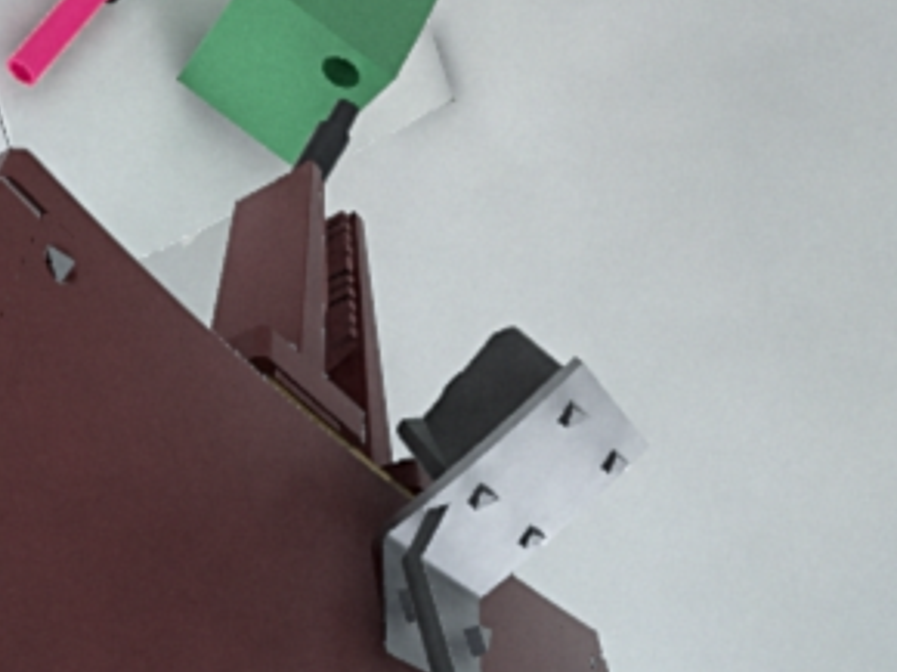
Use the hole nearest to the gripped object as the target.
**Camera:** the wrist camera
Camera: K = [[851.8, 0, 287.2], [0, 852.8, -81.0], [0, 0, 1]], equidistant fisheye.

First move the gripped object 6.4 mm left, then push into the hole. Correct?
No. Tilt the gripped object's rear end 8 degrees to the near side, pivoting on its leading end. Then make that move, and guide it straight in.
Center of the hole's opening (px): (340, 72)
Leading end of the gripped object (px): (348, 107)
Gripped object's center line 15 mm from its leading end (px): (323, 150)
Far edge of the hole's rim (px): (333, 84)
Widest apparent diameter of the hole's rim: 42 px
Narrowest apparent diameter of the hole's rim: 28 px
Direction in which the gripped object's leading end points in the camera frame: [0.46, -0.60, 0.66]
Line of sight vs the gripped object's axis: 57 degrees
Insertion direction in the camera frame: [0.43, -0.51, 0.75]
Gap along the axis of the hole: 9.2 mm
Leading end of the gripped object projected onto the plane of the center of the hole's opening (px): (361, 85)
